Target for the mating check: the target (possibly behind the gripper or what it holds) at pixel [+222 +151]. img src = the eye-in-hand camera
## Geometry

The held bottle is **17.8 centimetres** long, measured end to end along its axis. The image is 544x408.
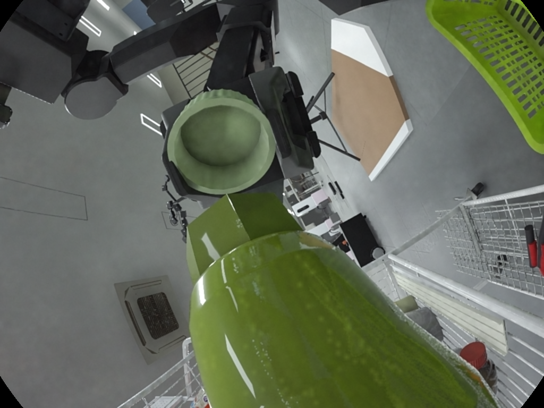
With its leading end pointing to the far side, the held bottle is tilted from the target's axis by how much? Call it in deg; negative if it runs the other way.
2
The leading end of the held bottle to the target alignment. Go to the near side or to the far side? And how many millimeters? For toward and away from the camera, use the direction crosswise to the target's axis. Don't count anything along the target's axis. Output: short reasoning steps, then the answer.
Leading end at (240, 238), target at (222, 151)
Gap along the axis ≈ 25.5 mm
Pushed straight in, it lands at (230, 176)
Its miss has a component of 25.9 px to the far side
Scale that way ≈ 2.8 px/mm
Offset = 25.9 / 2.8 = 9.2 mm
Final answer: 9.2 mm to the near side
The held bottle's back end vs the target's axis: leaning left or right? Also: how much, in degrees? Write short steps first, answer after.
Leading end at (240, 238)
20 mm back along its center line: (278, 312)
If it were straight, that would be at (255, 320)
The difference has a component of 24.0 px right
At about 5.53 px/mm, that's 24.0 / 5.53 = 4.3 mm
Its back end leans asin(4.3 / 20) = 12° that way, so its leading end points left
Final answer: 12° right
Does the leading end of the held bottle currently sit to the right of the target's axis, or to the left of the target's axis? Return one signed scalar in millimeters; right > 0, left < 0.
1.7
